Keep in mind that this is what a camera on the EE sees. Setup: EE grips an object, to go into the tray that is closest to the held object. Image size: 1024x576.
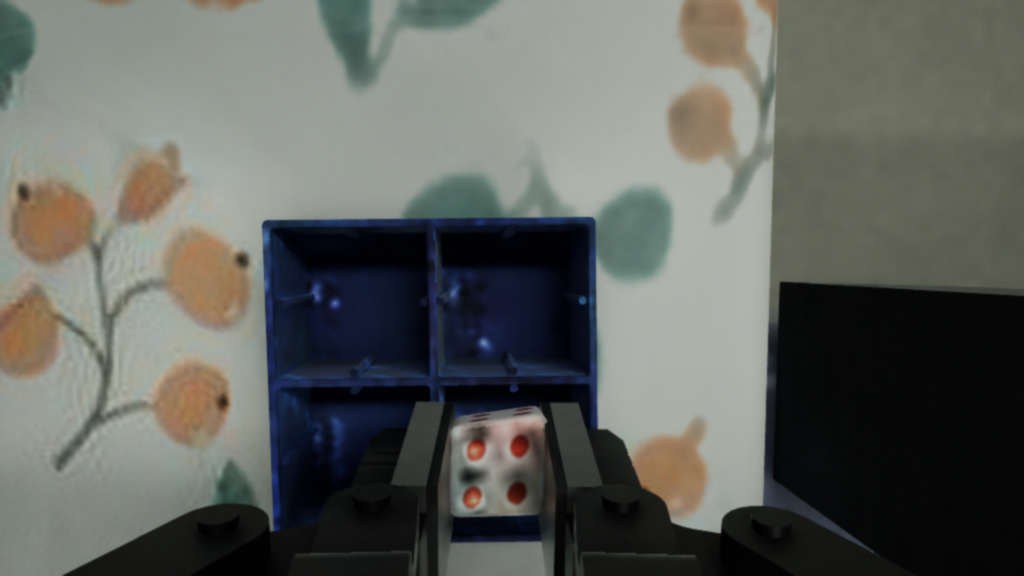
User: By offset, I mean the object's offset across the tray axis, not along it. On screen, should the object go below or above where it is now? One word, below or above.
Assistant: below
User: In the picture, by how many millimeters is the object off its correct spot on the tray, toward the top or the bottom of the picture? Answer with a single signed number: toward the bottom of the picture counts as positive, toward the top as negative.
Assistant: -3.0 mm
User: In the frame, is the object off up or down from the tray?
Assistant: up
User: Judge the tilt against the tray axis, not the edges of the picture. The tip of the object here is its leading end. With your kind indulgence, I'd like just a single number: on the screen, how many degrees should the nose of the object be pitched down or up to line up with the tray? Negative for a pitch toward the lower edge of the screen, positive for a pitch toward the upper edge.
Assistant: +4°
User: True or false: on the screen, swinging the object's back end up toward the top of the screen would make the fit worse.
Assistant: True
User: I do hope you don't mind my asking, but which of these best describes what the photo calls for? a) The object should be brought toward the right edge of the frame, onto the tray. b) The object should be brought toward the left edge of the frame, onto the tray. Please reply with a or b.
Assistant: a
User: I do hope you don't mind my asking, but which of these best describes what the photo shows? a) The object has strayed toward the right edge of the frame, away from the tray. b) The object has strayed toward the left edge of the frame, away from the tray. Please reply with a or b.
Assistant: b
